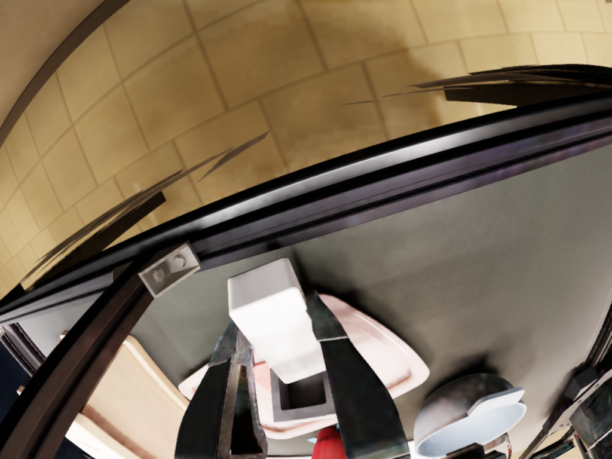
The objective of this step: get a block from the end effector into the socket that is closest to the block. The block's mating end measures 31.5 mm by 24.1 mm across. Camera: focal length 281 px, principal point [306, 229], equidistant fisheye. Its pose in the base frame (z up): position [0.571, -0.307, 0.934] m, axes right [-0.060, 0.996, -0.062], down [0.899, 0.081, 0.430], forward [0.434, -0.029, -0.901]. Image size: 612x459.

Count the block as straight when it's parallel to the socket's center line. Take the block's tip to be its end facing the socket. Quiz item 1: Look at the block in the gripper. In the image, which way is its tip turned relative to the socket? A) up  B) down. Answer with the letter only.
B
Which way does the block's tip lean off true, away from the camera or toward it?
Away
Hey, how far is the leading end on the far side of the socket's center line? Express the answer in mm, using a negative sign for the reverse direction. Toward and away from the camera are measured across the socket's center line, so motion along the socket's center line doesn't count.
-1
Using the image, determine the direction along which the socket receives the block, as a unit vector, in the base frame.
[0.77, 0.51, -0.39]
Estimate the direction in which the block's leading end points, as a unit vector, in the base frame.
[0.93, 0.32, -0.17]
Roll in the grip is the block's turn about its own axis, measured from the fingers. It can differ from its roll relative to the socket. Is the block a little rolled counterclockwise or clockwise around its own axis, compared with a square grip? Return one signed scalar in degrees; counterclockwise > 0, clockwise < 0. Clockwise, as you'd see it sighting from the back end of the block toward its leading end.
10
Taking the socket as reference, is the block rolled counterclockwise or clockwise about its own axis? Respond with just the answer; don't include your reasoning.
Counterclockwise
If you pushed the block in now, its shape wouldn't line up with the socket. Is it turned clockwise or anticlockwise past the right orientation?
It's turned anticlockwise past it.
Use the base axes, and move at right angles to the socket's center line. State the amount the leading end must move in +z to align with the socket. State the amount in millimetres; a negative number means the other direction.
14
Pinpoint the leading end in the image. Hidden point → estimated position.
[305, 361]
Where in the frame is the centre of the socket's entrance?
[300, 388]
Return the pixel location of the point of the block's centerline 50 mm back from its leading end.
[276, 313]
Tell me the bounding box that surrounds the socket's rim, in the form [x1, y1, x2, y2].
[278, 365, 326, 410]
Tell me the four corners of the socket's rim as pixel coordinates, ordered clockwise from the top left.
[278, 375], [321, 365], [326, 403], [281, 410]
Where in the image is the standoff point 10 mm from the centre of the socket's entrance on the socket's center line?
[292, 387]
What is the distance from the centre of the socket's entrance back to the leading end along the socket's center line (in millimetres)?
7 mm
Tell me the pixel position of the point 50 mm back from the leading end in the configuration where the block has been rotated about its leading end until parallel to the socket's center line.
[254, 339]
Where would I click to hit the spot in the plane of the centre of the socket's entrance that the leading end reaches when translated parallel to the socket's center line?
[310, 363]
